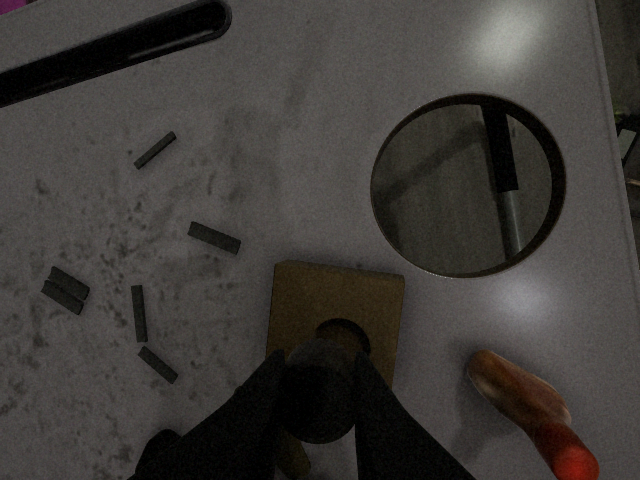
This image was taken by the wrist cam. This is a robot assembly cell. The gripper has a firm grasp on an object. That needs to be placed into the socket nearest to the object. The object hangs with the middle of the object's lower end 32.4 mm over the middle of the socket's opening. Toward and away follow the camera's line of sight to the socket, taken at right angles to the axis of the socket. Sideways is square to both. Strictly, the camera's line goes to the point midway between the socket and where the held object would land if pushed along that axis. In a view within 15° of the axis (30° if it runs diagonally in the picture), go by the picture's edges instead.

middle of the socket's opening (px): (339, 348)
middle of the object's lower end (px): (320, 373)
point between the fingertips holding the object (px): (319, 365)
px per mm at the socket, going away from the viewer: 2.2
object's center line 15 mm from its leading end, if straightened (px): (309, 395)
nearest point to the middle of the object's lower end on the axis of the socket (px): (325, 382)
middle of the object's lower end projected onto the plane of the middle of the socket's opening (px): (335, 341)

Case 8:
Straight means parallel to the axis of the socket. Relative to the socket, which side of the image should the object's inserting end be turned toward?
Right

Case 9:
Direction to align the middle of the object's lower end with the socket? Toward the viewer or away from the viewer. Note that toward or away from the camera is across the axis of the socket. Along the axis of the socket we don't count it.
away

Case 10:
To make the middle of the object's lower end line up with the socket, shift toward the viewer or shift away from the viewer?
away

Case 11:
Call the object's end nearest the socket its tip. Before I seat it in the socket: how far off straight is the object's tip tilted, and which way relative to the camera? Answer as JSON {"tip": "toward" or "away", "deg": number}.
{"tip": "away", "deg": 5}

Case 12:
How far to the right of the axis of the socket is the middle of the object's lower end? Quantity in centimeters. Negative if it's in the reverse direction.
-0.3

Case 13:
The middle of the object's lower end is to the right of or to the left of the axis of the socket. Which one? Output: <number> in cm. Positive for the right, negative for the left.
-0.3
